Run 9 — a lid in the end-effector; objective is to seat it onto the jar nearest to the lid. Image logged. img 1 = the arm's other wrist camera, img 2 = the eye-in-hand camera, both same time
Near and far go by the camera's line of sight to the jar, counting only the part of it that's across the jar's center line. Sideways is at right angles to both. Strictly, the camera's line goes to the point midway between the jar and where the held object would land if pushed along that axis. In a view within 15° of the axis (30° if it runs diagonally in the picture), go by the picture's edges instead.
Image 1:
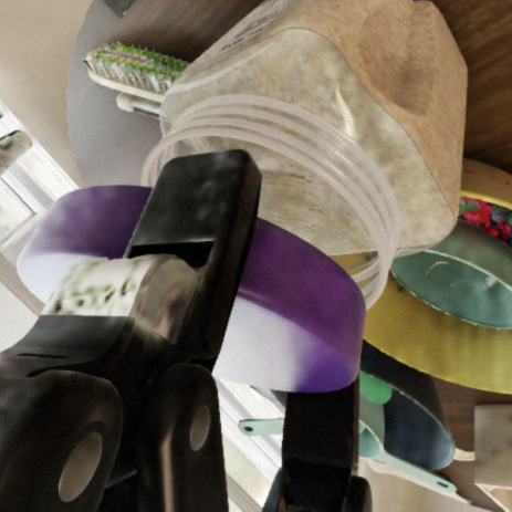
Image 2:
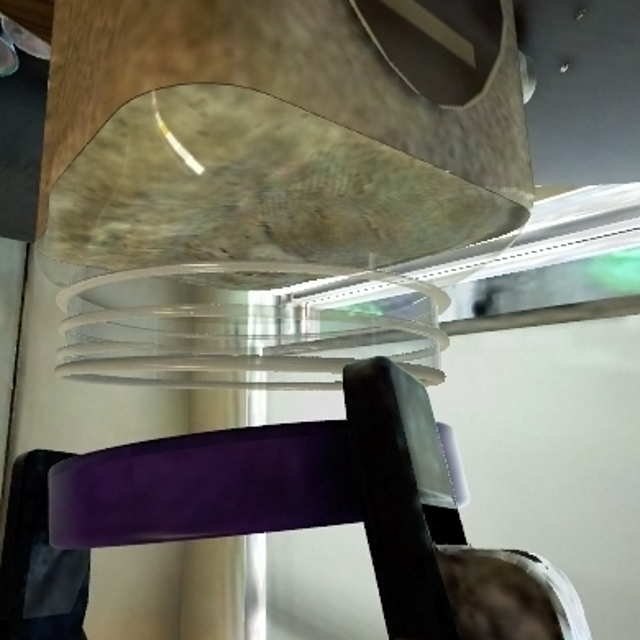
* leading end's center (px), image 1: (203, 276)
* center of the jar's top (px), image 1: (251, 239)
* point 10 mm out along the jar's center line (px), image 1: (237, 265)
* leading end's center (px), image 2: (250, 456)
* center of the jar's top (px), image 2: (245, 383)
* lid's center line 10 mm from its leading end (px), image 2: (255, 498)
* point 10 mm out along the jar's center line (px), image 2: (245, 426)
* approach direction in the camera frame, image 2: [0.01, -0.98, 0.19]
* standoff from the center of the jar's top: 17.6 mm
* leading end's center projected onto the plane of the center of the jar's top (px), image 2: (250, 385)
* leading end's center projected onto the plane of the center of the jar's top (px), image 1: (230, 230)
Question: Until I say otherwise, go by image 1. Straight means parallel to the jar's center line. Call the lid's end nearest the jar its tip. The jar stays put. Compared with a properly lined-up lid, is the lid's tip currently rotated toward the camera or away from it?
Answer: The tip is rotated 7° toward the camera.
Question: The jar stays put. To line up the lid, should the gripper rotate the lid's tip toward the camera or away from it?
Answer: Rotate the tip 7° away from the camera.
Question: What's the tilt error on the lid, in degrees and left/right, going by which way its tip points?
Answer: 12° left
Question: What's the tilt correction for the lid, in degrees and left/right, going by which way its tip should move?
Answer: 12° right
